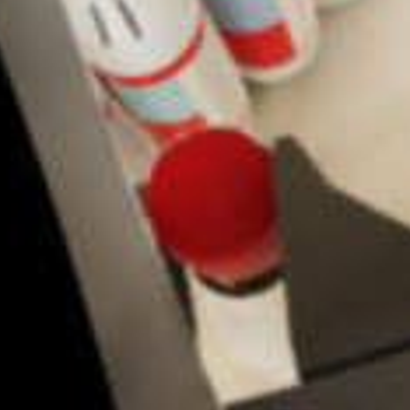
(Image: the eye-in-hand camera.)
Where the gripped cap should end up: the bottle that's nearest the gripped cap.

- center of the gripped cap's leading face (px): [232, 213]
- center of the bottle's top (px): [241, 241]

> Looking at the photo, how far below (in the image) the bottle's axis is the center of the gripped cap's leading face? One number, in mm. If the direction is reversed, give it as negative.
-4.6
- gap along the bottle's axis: 2.8 mm

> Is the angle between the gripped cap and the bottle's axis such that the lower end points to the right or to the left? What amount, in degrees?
3° right
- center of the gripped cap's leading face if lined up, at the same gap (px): [238, 237]

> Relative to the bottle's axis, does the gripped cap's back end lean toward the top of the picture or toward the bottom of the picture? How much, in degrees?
0°
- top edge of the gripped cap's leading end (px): [232, 148]
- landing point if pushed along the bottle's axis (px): [236, 217]
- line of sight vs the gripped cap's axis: 23°
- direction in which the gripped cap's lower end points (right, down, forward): [0.28, 0.47, 0.84]
